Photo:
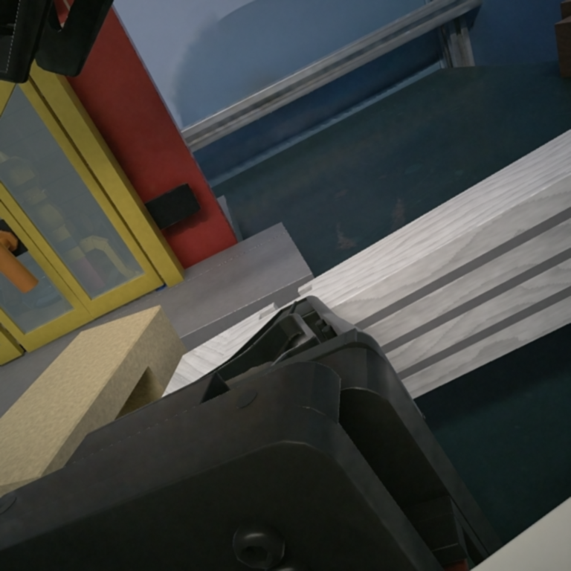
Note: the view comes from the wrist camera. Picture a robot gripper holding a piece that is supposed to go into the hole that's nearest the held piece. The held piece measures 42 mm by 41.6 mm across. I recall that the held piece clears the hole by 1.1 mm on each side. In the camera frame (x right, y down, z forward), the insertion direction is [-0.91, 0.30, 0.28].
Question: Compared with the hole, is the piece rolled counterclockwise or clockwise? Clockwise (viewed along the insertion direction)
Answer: clockwise
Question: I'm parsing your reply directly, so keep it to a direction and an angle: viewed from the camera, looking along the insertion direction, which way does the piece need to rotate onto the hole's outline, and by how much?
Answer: counterclockwise 3.6°
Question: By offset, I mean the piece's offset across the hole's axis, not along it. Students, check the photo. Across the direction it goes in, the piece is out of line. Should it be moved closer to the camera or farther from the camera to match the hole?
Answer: Closer
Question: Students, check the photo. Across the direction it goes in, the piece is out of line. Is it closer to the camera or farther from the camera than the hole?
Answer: Farther
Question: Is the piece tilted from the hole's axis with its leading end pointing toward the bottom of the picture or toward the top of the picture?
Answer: down
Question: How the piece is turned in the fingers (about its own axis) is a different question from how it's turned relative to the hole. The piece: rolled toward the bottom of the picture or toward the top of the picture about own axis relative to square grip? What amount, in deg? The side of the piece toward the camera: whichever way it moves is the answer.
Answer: 0.8 degrees up
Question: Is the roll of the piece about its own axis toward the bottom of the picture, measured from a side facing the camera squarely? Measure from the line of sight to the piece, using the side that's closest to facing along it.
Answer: yes
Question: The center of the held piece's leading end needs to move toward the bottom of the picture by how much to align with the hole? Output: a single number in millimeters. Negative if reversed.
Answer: 4.6
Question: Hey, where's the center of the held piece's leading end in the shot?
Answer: (202, 425)
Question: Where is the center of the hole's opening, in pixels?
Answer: (155, 449)
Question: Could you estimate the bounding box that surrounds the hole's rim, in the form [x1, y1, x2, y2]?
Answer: [92, 365, 200, 545]
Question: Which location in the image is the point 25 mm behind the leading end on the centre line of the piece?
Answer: (257, 395)
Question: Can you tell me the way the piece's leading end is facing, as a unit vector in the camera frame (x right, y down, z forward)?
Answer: [-0.84, 0.49, 0.23]
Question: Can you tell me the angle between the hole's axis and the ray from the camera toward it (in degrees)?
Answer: 54.6
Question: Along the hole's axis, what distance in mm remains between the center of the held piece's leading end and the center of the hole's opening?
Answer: 14.6 mm
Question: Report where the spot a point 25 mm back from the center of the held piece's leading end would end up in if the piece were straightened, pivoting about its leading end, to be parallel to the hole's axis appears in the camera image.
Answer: (262, 410)
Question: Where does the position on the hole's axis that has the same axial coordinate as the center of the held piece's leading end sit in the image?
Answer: (190, 441)
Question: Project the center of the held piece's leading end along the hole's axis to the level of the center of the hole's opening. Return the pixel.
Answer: (169, 433)
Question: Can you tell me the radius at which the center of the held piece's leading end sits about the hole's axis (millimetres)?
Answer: 11.0
